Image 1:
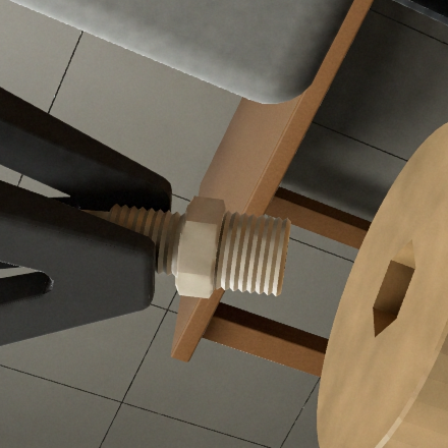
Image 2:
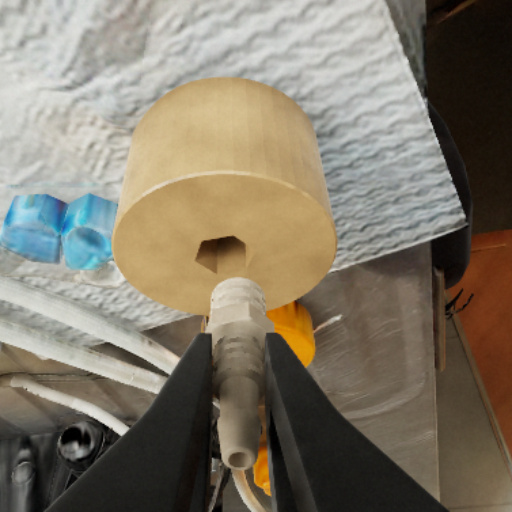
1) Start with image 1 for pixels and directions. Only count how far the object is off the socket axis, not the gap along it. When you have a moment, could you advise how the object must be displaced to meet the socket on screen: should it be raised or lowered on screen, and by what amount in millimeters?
Raised, 1.4 mm

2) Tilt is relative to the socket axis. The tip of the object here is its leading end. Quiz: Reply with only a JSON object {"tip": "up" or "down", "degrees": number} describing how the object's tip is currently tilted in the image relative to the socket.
{"tip": "up", "degrees": 13.1}

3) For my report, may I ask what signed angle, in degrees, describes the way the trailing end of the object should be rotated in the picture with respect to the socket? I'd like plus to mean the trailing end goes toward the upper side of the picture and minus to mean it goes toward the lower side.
+13.1°

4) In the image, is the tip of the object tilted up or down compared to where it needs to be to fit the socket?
up

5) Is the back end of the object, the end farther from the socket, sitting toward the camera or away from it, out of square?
Away from it

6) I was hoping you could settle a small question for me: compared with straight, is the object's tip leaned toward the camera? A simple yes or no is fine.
Yes

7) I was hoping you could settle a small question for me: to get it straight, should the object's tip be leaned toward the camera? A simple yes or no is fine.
No

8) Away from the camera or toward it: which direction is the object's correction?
Toward the camera.

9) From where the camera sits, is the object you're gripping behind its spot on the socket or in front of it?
Behind

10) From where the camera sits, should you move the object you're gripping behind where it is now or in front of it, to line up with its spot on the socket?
In front
